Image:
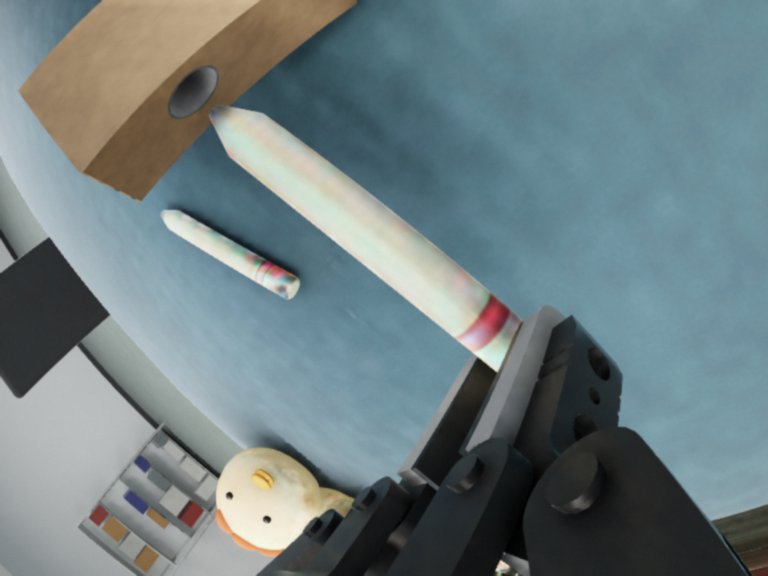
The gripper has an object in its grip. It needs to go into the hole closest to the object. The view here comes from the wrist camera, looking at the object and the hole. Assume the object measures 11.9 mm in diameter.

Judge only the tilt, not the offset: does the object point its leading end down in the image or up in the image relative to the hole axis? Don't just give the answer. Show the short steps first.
Leading end at [214, 111]
50 mm back along its center line: [386, 244]
If it were straight, that would be at [376, 256]
The difference has a component of 15.0 px up in the image
At about 4.85 px/mm, that's 15.0 / 4.85 = 3.1 mm
Its tail end leans asin(3.1 / 50) = 4° that way, so its leading end points down in the image
=> Down
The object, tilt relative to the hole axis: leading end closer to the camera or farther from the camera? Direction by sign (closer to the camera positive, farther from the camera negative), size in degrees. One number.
-4
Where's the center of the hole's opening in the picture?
[194, 92]
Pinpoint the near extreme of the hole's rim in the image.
[181, 82]
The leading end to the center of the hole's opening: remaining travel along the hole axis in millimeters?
6.4 mm
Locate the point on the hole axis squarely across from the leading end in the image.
[210, 107]
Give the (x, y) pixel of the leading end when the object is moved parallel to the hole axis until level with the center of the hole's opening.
[197, 96]
